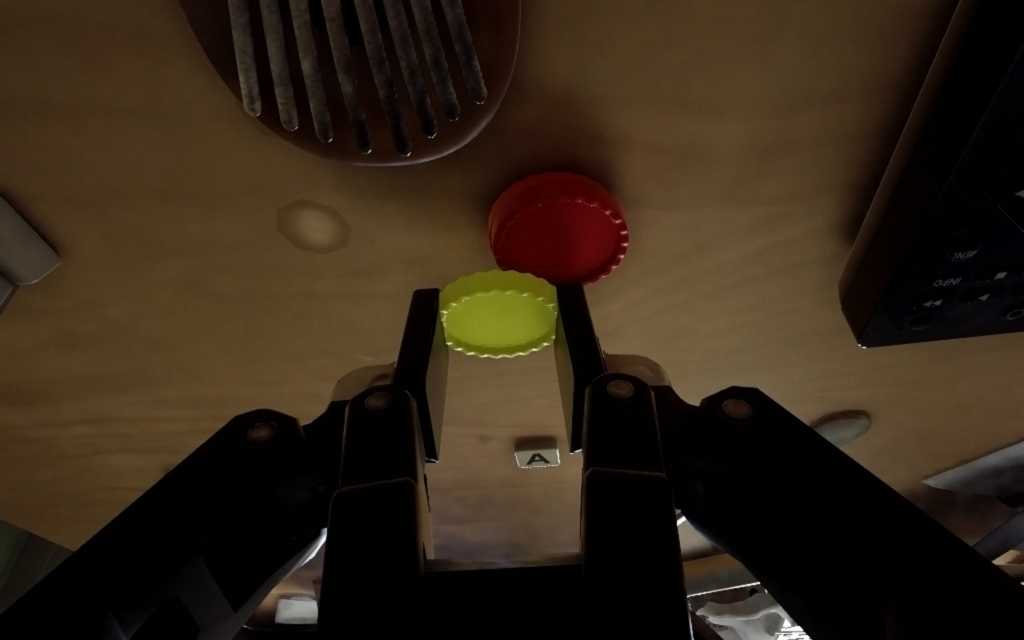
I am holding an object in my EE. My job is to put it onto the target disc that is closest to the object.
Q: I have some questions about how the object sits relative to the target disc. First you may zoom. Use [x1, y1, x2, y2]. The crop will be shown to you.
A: [380, 30, 780, 430]
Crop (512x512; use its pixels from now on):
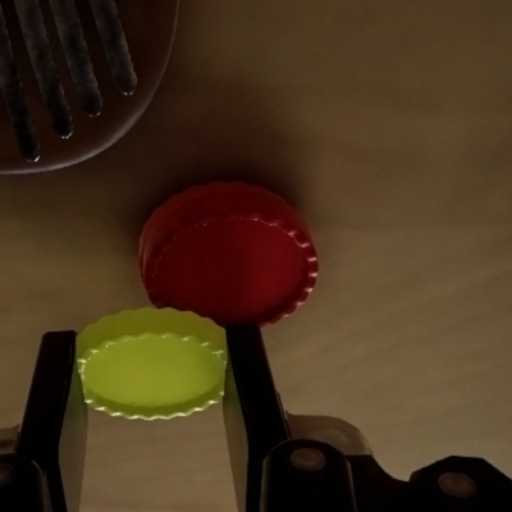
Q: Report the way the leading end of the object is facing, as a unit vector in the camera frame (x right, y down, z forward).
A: [-0.04, -0.85, 0.52]
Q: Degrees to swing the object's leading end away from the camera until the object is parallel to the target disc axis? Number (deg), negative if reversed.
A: 6
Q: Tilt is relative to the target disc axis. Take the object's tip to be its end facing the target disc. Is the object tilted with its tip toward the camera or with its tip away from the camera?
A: It's tilted 6° with its tip toward the camera.
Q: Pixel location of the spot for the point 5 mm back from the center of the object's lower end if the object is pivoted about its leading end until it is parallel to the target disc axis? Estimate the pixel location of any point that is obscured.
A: x=152, y=375
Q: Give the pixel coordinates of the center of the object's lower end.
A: x=152, y=354
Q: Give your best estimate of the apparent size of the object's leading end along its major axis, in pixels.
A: 164 px
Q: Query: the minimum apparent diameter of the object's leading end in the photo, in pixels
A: 89 px
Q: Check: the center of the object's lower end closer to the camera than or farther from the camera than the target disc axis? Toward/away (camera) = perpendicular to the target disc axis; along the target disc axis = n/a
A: Farther
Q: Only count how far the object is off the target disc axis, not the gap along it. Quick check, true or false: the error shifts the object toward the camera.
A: False
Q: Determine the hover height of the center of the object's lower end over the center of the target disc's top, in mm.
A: 5.0 mm
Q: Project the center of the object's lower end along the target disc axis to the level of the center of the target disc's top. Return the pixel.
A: x=152, y=334
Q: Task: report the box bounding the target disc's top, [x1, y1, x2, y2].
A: [143, 212, 319, 335]
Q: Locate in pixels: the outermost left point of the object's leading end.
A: x=71, y=359
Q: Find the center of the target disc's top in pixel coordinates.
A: x=230, y=279
